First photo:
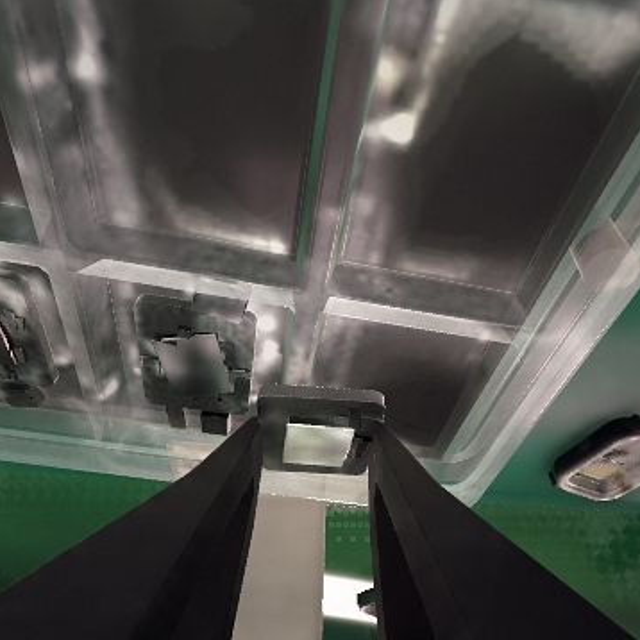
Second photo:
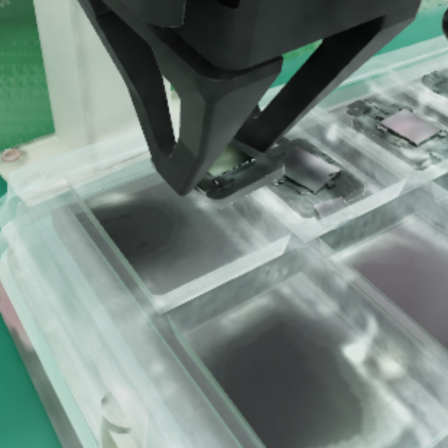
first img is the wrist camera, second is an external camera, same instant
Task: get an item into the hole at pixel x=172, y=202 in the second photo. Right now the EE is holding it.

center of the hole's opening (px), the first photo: [387, 420]
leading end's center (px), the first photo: [317, 429]
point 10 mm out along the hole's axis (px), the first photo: [390, 453]
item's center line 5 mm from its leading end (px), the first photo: [316, 447]
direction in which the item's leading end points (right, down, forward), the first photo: [0.02, -0.72, 0.69]
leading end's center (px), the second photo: [217, 169]
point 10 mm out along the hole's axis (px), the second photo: [170, 177]
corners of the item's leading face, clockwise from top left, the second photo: [148, 166], [216, 136], [288, 173], [217, 211]
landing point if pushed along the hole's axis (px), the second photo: [217, 179]
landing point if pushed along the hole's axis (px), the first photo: [318, 416]
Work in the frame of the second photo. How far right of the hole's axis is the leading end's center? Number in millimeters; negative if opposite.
15
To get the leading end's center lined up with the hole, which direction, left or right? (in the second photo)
left
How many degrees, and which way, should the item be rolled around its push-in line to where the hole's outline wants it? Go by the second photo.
5.9° clockwise.
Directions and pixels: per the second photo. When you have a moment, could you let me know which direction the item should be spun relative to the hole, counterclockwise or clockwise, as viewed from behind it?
Clockwise
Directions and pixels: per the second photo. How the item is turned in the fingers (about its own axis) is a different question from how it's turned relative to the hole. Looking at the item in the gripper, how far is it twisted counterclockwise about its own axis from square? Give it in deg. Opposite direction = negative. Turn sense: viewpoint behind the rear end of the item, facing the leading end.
-1.1
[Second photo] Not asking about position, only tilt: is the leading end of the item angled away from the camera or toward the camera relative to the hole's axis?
toward
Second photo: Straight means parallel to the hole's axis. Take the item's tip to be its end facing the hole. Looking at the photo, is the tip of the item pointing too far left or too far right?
It's pointing too far right.
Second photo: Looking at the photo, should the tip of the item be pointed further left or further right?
It should be pointed further left.
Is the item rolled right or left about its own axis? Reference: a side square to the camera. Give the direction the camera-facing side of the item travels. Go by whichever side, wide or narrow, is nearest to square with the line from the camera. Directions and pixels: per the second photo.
right
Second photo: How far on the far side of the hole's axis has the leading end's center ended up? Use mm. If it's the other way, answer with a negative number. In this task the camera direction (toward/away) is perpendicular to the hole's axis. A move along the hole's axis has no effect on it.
11
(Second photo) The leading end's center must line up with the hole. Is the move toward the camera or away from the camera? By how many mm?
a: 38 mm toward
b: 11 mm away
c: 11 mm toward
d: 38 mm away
c
